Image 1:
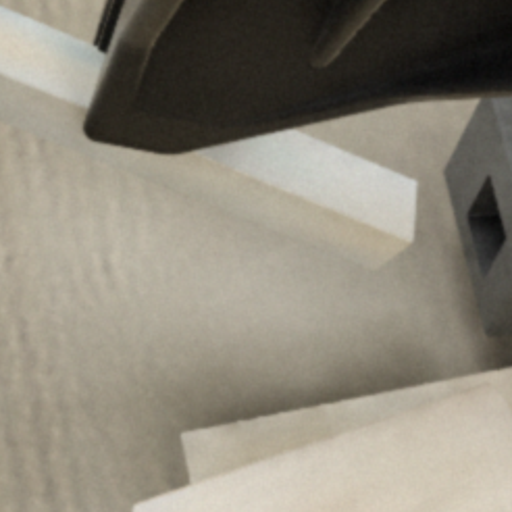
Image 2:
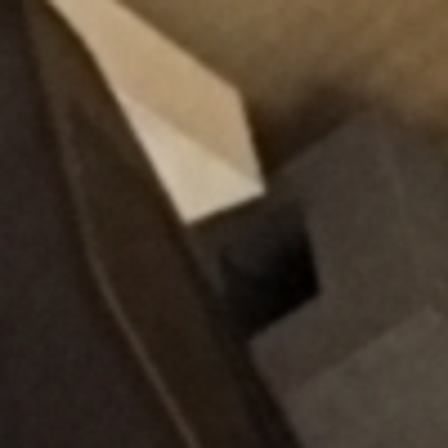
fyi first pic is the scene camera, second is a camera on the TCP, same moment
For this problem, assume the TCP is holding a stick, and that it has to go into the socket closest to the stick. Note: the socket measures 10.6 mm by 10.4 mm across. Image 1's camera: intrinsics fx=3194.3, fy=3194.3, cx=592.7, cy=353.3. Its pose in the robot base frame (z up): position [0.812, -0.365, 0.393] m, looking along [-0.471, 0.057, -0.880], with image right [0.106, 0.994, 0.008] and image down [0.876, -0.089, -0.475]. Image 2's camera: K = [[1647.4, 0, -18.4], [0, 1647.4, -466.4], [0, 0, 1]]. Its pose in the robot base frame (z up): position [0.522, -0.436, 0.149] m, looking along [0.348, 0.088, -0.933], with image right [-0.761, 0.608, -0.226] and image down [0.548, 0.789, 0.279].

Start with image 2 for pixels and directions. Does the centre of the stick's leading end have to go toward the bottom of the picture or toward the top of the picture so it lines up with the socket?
down
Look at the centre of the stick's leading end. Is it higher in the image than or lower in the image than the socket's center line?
higher
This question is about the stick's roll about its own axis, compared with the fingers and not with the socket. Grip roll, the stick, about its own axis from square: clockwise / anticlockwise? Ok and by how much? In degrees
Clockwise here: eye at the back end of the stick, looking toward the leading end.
clockwise, 1°
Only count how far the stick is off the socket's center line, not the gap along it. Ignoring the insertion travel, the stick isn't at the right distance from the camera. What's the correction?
Bring it closer to the camera.
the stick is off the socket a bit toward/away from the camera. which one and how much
away, 1.6 mm
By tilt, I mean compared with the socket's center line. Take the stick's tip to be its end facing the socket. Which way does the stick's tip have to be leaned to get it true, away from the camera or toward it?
Toward
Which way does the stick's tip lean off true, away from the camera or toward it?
Away
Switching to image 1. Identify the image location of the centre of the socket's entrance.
[486, 226]
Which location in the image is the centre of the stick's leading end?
[396, 226]
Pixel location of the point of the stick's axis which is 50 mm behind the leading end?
[71, 93]
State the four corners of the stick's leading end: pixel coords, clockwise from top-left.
[378, 212], [418, 180], [415, 242], [374, 273]
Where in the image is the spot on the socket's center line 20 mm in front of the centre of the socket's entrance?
[346, 229]
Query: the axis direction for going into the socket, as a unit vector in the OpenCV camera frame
[0.92, -0.04, 0.40]
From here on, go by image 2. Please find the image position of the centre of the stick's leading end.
[204, 159]
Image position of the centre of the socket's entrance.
[267, 270]
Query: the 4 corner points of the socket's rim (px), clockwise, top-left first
[217, 250], [299, 194], [321, 293], [233, 350]
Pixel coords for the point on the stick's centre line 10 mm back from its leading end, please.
[155, 127]
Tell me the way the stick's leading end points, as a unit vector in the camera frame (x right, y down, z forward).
[0.52, 0.54, 0.67]
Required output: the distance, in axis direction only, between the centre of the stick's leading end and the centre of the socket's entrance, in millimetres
10.9 mm
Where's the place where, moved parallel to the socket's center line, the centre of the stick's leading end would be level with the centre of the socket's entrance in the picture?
[284, 212]
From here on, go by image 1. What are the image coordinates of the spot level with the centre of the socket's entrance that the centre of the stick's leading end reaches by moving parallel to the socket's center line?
[471, 225]
